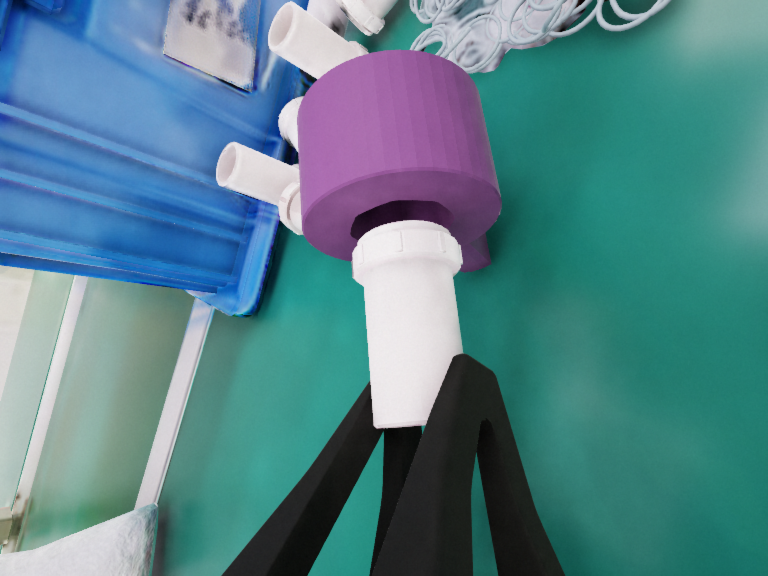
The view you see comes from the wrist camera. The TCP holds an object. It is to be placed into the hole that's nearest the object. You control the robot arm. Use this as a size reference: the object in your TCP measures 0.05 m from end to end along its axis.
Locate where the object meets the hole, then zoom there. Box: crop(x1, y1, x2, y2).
crop(210, 20, 630, 440)
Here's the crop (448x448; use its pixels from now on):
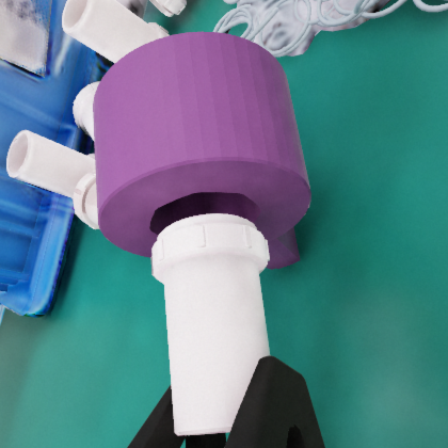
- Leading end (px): (206,235)
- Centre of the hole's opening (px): (204,220)
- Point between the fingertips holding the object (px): (238,372)
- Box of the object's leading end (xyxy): [157, 212, 256, 254]
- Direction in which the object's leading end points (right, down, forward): [-0.08, -0.95, 0.31]
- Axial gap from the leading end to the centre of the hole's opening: 7 mm
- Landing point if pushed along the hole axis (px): (203,211)
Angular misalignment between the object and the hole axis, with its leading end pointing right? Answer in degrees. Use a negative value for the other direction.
1
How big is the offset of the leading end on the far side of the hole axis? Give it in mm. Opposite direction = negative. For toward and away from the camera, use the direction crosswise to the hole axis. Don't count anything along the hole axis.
-5
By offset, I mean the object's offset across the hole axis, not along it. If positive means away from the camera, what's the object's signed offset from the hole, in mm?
-5 mm
